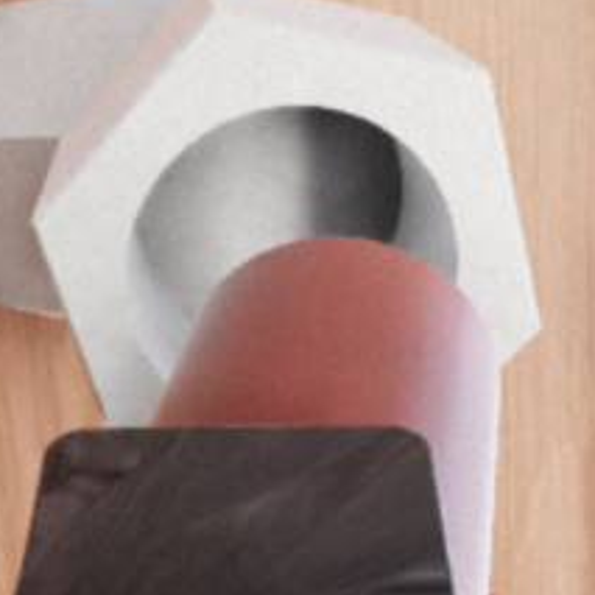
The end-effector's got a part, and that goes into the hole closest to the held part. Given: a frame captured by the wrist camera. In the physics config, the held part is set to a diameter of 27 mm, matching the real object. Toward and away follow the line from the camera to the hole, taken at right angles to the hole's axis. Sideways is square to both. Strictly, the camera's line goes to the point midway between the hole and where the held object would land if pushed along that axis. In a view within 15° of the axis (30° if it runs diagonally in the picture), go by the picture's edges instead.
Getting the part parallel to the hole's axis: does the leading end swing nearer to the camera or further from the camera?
further
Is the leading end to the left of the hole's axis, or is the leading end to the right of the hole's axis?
right
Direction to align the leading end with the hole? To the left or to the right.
left
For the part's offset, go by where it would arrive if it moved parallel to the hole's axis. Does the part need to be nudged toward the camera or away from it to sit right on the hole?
Toward it
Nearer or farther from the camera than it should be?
farther
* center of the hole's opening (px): (291, 278)
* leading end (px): (338, 381)
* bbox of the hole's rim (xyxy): [125, 105, 457, 432]
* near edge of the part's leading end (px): (287, 240)
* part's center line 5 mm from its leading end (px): (331, 411)
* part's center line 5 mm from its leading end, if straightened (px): (345, 402)
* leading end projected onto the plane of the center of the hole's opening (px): (314, 310)
